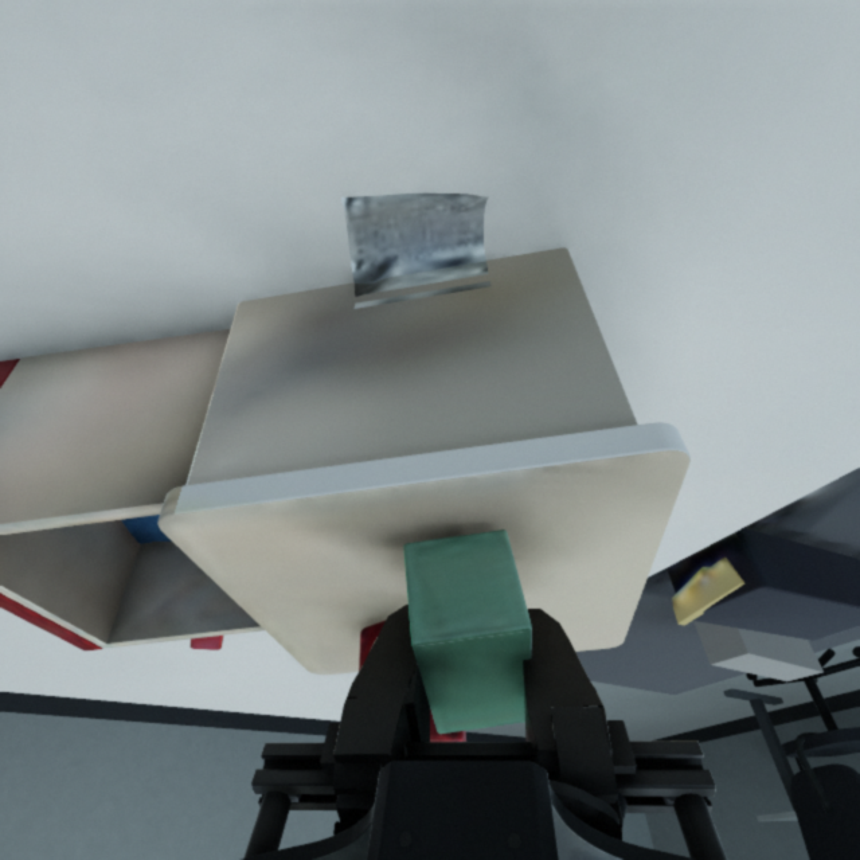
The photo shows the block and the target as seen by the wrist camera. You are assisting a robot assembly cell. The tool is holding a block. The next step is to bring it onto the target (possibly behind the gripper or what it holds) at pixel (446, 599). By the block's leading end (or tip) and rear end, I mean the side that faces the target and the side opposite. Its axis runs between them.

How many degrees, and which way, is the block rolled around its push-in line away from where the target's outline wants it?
2° clockwise.

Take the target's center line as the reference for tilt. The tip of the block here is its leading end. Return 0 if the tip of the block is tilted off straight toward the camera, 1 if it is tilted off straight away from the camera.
1

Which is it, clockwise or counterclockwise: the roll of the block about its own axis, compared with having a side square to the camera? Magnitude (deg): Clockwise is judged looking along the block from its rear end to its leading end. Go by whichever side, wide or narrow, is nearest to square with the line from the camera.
clockwise, 1°

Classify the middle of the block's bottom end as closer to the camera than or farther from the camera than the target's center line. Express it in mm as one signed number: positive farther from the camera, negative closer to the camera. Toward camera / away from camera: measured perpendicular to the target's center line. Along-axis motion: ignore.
-28

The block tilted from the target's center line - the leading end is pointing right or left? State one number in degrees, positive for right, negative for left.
-3

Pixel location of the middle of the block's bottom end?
[462, 591]

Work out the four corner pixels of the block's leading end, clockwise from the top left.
[402, 540], [506, 525], [509, 630], [427, 642]

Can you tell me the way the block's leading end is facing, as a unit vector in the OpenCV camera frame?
[-0.09, -0.65, 0.76]

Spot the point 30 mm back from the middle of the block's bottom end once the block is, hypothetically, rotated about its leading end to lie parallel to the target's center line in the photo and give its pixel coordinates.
[471, 693]

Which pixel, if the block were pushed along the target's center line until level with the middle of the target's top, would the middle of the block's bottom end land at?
[459, 564]
